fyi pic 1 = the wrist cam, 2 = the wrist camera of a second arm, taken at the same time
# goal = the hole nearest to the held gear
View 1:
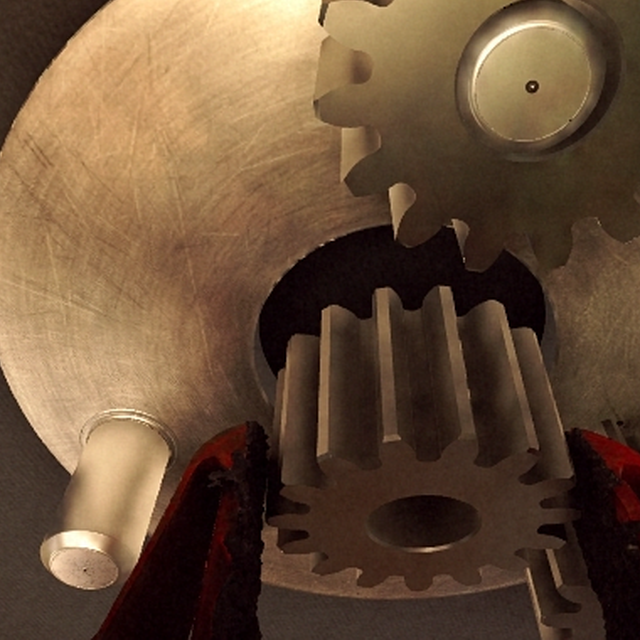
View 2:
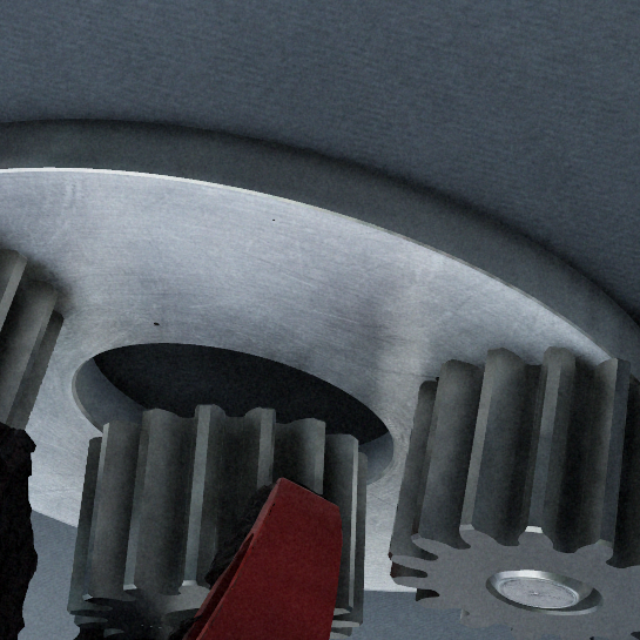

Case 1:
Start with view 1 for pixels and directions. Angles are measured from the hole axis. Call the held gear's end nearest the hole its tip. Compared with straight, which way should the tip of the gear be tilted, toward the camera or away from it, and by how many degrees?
Away from the camera, 10°
